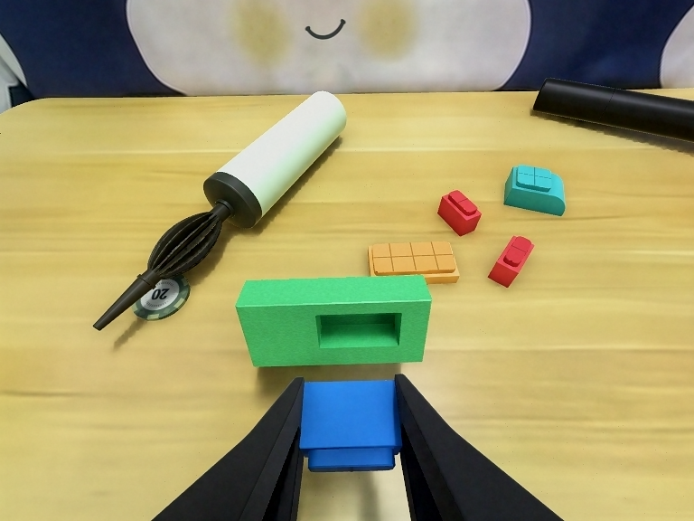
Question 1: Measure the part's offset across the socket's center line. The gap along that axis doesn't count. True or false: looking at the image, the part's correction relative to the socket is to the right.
True
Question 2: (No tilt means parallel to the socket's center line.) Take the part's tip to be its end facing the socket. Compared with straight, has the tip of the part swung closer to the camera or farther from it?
closer
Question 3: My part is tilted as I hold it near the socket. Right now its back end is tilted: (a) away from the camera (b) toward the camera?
a
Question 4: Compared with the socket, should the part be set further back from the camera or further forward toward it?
Further back
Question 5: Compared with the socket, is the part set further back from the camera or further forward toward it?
Further forward
